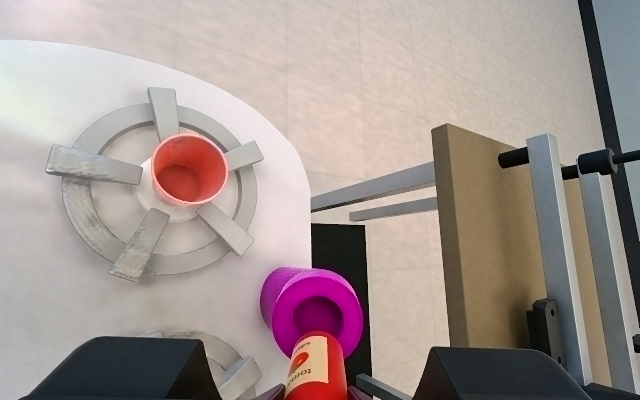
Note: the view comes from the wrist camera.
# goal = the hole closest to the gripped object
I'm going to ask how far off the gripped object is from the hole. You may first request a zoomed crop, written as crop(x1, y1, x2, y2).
crop(240, 250, 390, 400)
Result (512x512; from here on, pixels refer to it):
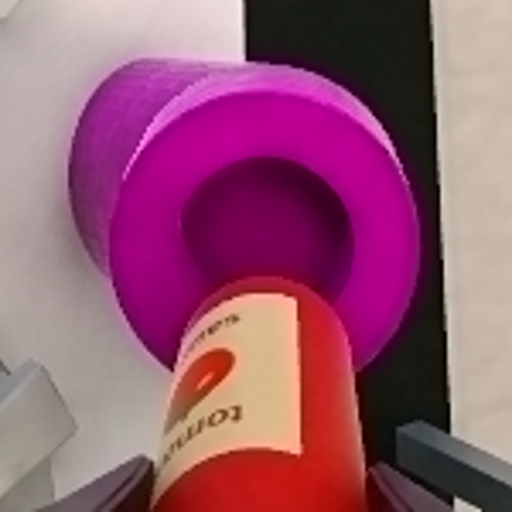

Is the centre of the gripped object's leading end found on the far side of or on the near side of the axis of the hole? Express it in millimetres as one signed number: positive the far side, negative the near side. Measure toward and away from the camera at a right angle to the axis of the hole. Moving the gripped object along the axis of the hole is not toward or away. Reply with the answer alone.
+12.5

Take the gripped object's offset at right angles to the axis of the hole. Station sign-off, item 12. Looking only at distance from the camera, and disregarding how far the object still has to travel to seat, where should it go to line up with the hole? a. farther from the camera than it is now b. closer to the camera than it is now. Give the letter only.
b

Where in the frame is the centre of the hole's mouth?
[264, 246]

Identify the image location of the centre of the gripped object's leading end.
[265, 357]

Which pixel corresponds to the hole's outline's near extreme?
[265, 156]

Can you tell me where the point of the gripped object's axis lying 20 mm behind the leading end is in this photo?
[263, 419]

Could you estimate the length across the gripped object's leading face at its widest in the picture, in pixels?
170

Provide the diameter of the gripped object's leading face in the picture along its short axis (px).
168

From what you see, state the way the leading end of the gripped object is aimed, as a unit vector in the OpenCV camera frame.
[0.01, 0.01, 1.00]

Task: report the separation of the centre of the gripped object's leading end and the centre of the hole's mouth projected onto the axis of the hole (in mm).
19.3

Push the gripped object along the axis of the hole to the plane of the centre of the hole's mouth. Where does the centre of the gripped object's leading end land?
[265, 309]
